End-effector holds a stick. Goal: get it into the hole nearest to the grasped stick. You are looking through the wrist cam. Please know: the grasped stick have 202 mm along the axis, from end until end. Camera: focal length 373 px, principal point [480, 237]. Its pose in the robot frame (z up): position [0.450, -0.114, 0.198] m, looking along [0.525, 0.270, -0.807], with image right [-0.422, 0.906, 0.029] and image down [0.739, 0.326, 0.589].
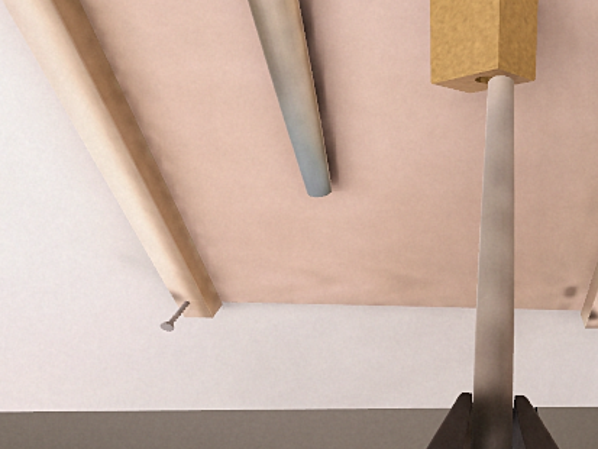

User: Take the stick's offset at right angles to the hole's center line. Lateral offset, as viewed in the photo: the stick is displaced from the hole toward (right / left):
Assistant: Right
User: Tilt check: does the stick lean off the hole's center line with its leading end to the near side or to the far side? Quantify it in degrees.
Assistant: Far side, 18°
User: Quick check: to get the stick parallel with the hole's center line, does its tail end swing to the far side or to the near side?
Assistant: Far side
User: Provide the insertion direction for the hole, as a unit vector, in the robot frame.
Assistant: [-0.82, -0.35, -0.45]
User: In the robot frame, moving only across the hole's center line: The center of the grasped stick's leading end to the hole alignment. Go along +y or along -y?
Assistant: -y
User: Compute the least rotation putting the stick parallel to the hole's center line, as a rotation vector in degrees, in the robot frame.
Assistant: [-8, 16, 2]
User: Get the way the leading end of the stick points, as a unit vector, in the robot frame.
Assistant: [-0.66, -0.25, -0.71]
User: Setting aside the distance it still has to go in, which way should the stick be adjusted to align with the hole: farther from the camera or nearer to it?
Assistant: Farther
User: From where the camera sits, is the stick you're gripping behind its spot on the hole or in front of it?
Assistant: In front
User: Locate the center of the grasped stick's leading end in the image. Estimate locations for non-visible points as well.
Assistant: [501, 83]
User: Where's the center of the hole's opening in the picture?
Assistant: [489, 80]
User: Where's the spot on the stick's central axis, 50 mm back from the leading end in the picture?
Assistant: [497, 245]
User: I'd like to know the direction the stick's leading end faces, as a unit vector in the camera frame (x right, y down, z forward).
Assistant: [0.03, -0.99, 0.16]
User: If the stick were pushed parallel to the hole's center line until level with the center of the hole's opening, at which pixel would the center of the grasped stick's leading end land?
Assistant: [501, 72]
